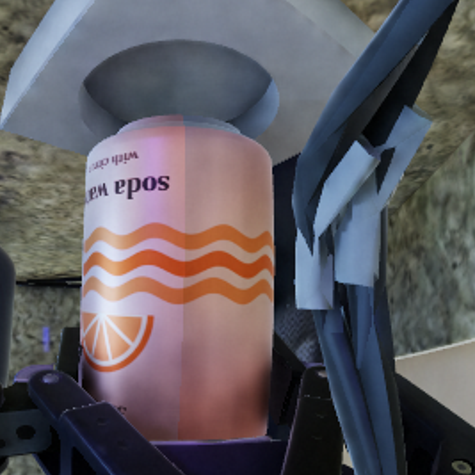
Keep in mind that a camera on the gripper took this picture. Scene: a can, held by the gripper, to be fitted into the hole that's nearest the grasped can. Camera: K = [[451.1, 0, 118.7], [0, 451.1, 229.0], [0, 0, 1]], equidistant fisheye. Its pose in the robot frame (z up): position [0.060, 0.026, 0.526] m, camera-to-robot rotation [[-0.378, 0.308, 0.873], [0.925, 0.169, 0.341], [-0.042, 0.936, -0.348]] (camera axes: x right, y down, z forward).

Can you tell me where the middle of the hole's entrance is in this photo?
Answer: x=178, y=110

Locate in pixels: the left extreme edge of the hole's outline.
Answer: x=79, y=113

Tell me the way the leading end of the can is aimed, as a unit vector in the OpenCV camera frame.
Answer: [0.03, -0.99, 0.13]

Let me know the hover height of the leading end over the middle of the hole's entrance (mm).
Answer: 5.4

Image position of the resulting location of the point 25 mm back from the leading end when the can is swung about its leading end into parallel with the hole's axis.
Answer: x=180, y=200

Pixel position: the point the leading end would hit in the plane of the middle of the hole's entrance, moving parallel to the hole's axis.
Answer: x=178, y=125

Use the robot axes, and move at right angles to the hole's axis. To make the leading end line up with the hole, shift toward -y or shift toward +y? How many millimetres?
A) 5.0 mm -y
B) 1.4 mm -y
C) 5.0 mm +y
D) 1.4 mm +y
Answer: A

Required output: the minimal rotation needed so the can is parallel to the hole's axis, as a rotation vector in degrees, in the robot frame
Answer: [5, -12, 0]

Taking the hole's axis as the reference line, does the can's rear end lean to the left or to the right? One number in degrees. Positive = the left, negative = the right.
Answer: 1.0

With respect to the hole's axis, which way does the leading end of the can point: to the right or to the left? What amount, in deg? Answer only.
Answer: 1.0 degrees right

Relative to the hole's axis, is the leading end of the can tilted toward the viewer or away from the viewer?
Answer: toward

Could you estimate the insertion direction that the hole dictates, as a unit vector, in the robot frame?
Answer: [0.00, 0.00, -1.00]

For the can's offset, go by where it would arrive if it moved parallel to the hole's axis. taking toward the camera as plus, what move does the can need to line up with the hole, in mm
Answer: +10.1 mm

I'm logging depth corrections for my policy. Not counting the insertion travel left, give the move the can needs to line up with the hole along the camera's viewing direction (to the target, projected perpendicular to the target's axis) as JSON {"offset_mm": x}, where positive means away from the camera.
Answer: {"offset_mm": -10.1}
